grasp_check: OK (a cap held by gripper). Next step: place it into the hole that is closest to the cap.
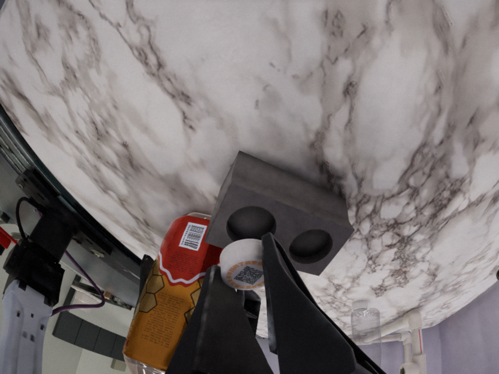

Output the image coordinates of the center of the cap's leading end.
(247, 258)
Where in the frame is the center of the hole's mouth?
(251, 227)
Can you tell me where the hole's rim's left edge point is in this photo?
(226, 228)
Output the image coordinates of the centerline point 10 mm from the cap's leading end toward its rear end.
(249, 271)
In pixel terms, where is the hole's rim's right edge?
(276, 226)
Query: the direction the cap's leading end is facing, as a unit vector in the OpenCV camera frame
[-0.10, -0.51, 0.85]
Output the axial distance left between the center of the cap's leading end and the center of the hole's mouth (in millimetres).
23.0
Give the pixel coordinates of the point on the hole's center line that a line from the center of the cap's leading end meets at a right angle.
(253, 251)
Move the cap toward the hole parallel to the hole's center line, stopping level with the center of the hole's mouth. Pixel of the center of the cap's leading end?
(246, 233)
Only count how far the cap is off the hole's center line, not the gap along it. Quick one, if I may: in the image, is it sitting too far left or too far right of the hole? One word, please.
left
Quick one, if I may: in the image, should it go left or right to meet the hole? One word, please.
right
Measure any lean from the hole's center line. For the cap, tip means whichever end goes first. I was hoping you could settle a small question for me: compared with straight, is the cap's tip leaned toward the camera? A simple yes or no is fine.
Yes
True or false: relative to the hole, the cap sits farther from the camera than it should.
True
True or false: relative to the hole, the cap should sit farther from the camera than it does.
False
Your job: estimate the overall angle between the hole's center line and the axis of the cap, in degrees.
7
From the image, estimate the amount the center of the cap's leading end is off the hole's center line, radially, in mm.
5.5
